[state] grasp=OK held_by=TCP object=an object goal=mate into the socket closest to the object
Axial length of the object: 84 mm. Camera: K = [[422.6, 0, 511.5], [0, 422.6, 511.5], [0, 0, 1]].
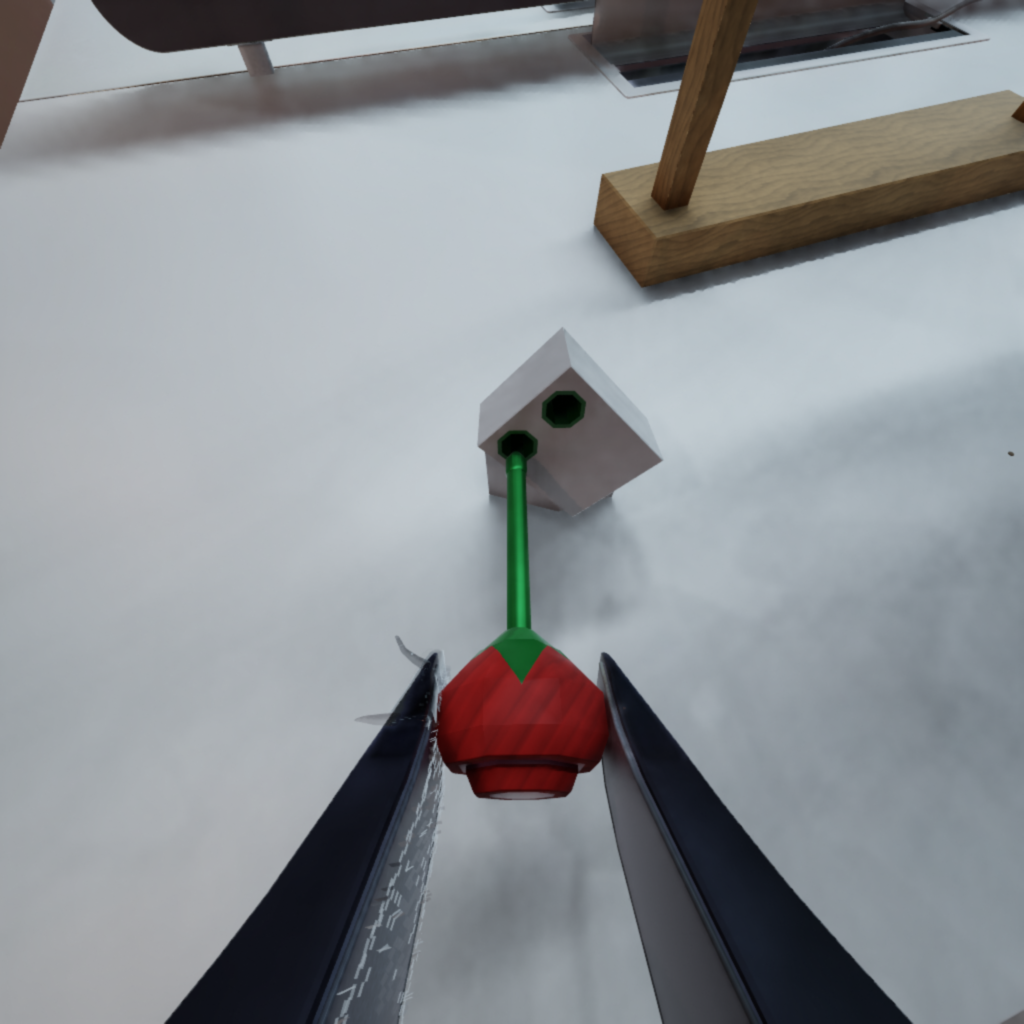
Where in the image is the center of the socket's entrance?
(517,446)

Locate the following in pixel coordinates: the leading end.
(515,454)

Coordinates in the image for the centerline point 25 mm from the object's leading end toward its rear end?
(517,521)

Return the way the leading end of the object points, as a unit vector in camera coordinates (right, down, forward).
[-0.01, -0.78, 0.62]

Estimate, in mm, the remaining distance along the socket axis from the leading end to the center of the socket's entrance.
1 mm

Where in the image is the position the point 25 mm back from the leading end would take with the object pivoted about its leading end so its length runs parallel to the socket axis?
(517,516)

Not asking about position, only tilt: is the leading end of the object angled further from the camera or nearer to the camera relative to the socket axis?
nearer

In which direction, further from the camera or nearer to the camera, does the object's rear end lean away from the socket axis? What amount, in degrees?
5° further

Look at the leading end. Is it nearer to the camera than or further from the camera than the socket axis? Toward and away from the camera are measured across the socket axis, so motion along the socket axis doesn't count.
further

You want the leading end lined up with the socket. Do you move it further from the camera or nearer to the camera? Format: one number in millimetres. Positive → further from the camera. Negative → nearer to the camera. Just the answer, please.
-2

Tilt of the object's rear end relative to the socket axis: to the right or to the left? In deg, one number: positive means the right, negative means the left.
0
